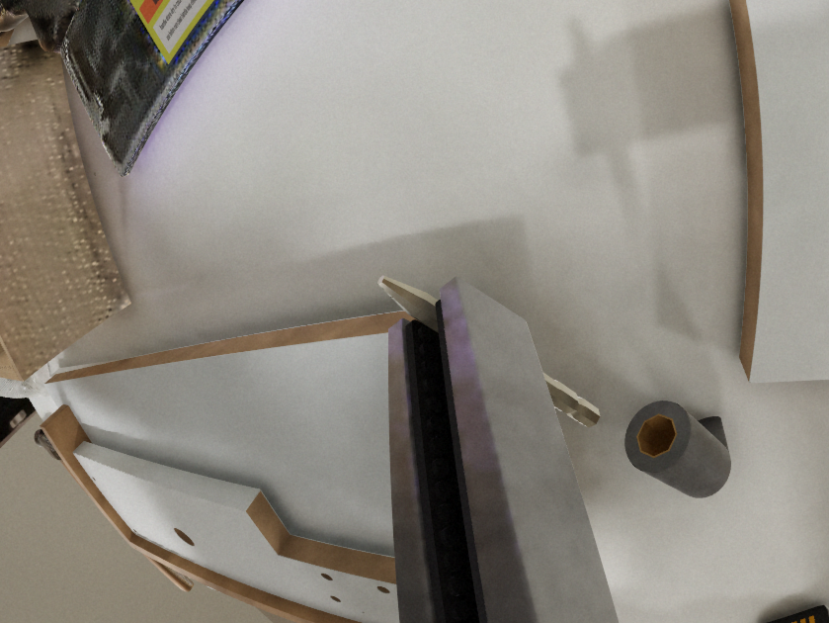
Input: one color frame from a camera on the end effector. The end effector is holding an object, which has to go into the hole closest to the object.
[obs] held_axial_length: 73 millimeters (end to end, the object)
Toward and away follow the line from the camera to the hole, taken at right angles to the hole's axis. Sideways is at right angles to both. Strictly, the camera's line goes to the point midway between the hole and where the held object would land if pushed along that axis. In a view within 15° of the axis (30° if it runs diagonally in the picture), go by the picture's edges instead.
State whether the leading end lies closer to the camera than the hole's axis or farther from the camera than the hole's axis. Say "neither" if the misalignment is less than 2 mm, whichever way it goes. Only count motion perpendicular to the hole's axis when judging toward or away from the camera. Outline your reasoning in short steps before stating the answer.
Leading end at (590, 416), hole at (656, 435)
Gap along the axis ≈ 14.3 mm
Pushed straight in, it lands at (616, 432)
Its miss has a component of 35.3 px farther from the camera
Scale that way ≈ 2.72 px/mm
Offset = 35.3 / 2.72 = 13.0 mm
=> farther

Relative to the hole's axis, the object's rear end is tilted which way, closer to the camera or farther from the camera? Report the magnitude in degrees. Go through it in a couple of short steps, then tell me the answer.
If it were straight, the object would be seen about 41° from end-on
It's seen about 37° from end-on
Its rear end leans 41 - 37 = 4° closer to the camera, so its leading end points farther from the camera
=> 4° closer

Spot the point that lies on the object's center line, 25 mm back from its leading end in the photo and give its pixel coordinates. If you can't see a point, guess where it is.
(538, 382)

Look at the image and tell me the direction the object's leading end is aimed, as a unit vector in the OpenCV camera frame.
[0.67, 0.41, 0.62]

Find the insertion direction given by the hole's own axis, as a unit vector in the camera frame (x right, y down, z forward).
[0.71, 0.42, 0.57]

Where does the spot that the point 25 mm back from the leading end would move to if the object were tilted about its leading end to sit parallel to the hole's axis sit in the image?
(533, 382)

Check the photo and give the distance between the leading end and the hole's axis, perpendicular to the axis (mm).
14.2
